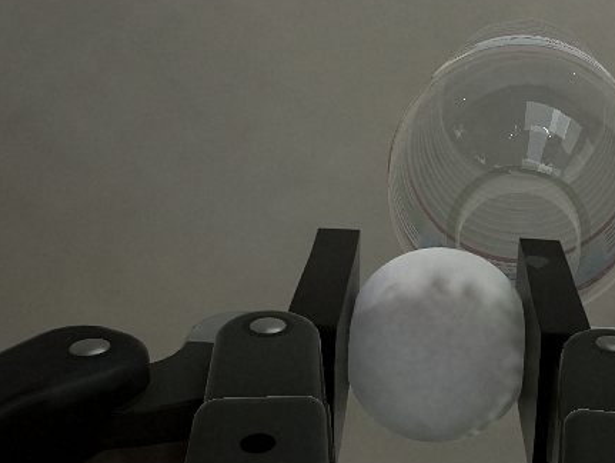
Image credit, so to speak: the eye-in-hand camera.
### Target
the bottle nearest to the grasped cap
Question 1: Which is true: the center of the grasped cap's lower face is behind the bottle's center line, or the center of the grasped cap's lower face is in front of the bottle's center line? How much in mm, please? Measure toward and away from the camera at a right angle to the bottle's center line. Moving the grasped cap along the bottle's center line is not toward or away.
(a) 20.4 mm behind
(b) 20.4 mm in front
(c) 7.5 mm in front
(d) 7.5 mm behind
d

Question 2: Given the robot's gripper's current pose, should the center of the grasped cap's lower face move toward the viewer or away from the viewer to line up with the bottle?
Toward

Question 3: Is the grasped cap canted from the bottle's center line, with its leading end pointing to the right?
No

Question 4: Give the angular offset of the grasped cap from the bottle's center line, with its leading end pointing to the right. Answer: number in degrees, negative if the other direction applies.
-5
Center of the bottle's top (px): (518, 252)
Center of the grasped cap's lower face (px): (438, 331)
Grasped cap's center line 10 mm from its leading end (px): (438, 358)
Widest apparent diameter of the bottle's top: 125 px
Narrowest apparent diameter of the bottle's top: 117 px
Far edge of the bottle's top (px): (511, 311)
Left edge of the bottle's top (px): (455, 245)
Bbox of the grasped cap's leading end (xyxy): [349, 246, 527, 412]
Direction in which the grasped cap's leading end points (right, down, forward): [-0.06, -0.22, 0.97]
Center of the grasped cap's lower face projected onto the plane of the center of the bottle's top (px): (448, 284)
